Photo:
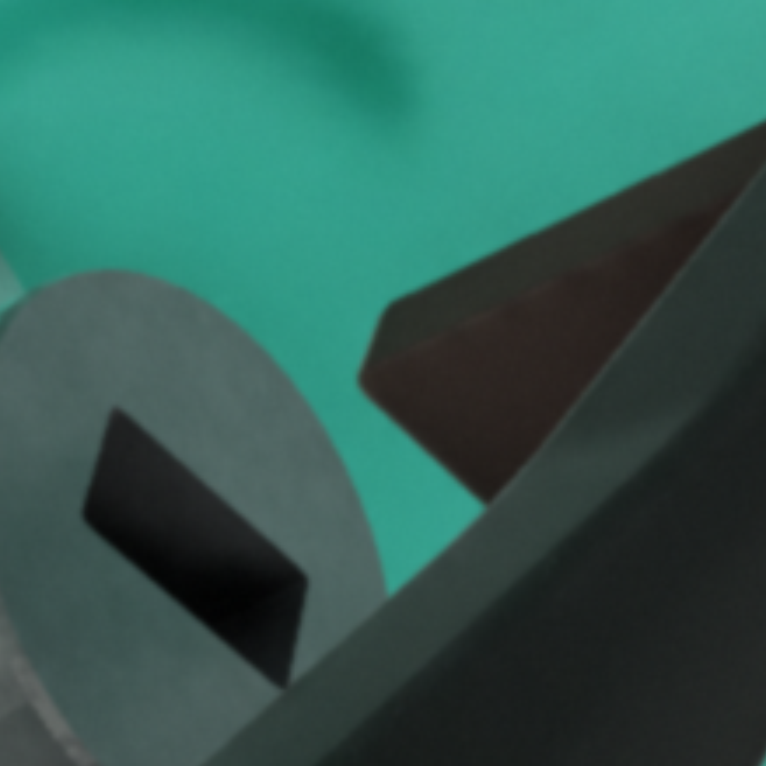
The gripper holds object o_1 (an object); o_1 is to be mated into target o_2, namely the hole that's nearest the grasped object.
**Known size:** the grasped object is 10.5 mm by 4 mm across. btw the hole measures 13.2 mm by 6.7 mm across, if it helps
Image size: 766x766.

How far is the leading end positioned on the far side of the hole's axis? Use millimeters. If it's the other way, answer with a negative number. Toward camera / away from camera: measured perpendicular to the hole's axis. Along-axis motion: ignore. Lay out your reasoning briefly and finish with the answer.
Leading end at (430, 424), hole at (199, 548)
Gap along the axis ≈ 12.7 mm
Pushed straight in, it lands at (195, 548)
Its miss has a component of 4.1 px to the near side
Scale that way ≈ 13.9 px/mm
Offset = 4.1 / 13.9 = 0.3 mm
Final answer: -0.3
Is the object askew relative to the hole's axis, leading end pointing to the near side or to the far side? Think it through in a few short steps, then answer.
If it were straight, the object would be seen about 60° from end-on
It's seen about 52° from end-on
Its tail end leans 60 - 52 = 8° to the near side, so its leading end points to the far side
Final answer: far side
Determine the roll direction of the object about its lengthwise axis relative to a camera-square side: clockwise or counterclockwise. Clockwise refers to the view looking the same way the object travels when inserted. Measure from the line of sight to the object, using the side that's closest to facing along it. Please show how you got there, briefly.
Across its leading end, its midline runs from (349, 349) to (509, 497)
Square to the camera, that would run from (383, 311) to (478, 539)
So it's rolled about 35° counterclockwise
Final answer: counterclockwise
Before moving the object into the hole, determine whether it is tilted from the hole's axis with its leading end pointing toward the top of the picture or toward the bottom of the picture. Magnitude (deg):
up, 2°
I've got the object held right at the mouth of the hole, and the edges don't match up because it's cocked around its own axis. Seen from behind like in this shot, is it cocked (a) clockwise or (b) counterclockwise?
a
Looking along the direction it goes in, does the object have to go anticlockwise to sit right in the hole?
Yes
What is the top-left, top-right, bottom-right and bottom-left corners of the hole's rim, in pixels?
(113, 402), (309, 576), (285, 694), (79, 518)
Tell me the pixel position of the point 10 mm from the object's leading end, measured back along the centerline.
(611, 340)
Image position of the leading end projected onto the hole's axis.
(435, 425)
